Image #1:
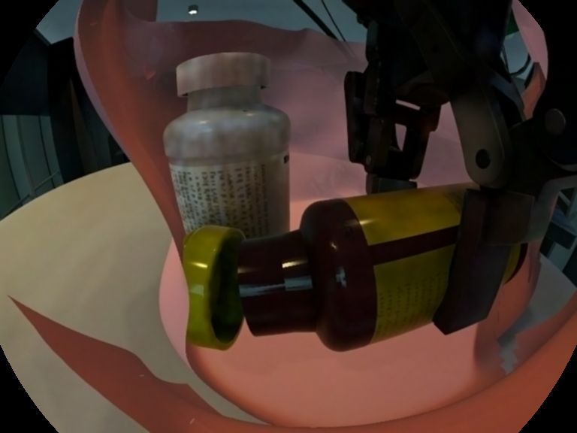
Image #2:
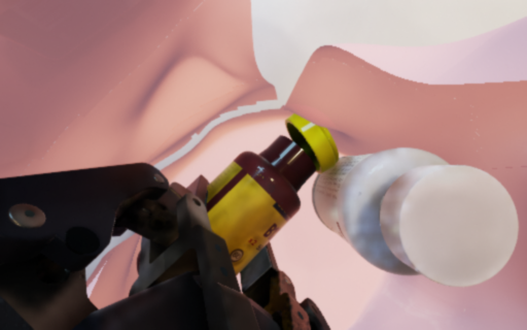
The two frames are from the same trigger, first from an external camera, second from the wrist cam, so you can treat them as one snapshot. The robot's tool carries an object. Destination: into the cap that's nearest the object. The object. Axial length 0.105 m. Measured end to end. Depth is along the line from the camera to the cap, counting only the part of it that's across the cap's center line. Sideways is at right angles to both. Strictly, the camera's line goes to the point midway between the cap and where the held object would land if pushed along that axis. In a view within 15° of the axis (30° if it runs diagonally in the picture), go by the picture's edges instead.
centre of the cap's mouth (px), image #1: (233, 289)
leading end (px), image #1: (250, 288)
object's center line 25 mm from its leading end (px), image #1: (328, 276)
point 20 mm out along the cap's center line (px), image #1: (296, 296)
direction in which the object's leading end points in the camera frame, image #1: [-0.99, 0.14, -0.03]
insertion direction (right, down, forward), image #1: [-0.99, -0.04, 0.10]
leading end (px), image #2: (296, 154)
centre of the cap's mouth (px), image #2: (302, 147)
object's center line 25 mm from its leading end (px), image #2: (268, 182)
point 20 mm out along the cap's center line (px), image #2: (275, 164)
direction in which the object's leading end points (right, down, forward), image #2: [0.71, -0.70, 0.13]
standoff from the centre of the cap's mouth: 5.3 mm
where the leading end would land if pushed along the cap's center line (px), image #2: (304, 149)
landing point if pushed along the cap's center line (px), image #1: (235, 286)
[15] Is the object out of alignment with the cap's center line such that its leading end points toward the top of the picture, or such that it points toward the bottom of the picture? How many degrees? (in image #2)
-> 12 deg up
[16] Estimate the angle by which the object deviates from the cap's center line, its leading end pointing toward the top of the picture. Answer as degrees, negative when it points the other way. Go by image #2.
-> 12
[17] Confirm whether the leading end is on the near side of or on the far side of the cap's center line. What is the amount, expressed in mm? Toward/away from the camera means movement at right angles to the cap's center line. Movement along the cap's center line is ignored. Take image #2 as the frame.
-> 0.1 mm to the far side
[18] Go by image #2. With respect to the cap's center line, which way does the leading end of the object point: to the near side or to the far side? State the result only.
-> far side
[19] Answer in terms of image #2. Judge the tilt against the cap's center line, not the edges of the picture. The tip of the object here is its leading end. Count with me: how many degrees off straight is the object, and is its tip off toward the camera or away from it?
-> 6 degrees, away from the camera.
